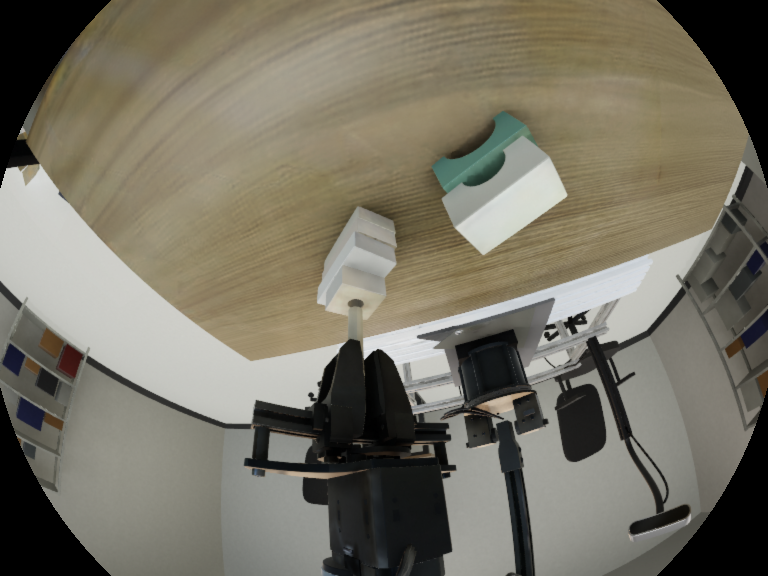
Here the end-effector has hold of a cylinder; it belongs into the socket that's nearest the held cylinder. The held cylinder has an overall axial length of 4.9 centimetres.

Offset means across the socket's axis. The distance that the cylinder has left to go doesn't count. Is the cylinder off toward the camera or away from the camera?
away from the camera
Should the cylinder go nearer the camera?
Yes
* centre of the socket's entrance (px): (355, 304)
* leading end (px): (355, 310)
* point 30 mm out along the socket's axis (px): (357, 347)
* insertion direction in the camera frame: [-0.09, -0.77, 0.63]
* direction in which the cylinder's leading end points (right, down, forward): [-0.07, -0.72, 0.69]
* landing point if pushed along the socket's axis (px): (355, 305)
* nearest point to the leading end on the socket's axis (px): (355, 309)
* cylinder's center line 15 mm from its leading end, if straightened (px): (356, 331)
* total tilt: 4 degrees
